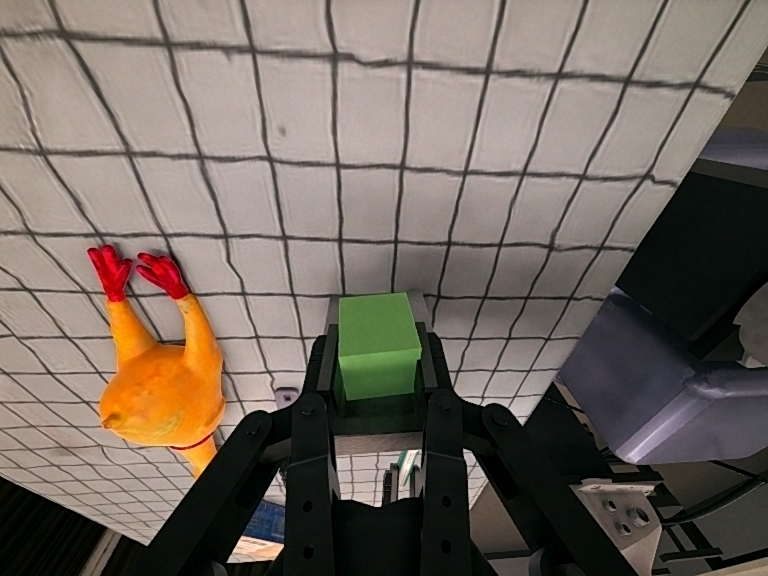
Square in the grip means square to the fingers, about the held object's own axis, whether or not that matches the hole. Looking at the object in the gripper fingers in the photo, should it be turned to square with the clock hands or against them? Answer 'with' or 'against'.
with
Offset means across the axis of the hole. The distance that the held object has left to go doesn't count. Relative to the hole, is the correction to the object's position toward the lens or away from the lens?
Toward the lens
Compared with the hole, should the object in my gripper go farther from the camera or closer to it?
It should go closer to the camera.
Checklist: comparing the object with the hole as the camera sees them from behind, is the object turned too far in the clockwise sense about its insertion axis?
No
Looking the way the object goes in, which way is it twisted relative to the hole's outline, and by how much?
Counterclockwise, 3°
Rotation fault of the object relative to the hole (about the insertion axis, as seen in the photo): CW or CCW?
CCW
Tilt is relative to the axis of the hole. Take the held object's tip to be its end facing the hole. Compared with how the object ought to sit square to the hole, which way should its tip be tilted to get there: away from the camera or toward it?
Toward it
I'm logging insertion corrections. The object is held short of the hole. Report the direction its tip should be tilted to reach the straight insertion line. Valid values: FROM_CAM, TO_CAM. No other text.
TO_CAM
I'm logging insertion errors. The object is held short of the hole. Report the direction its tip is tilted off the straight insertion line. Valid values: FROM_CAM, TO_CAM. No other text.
FROM_CAM
